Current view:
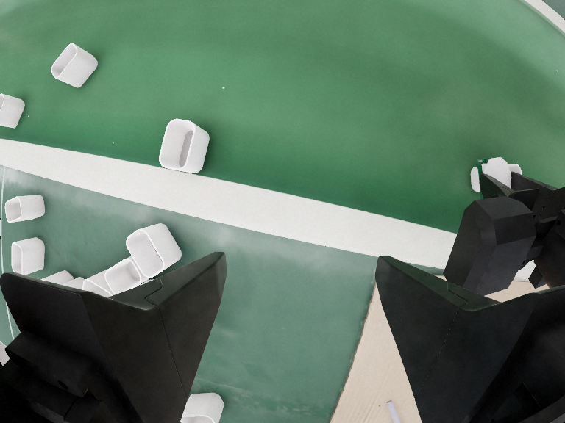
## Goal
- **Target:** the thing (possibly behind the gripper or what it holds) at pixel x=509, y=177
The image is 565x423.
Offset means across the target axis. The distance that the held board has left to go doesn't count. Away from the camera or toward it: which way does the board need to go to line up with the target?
away

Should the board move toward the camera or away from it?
away

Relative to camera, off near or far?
Near
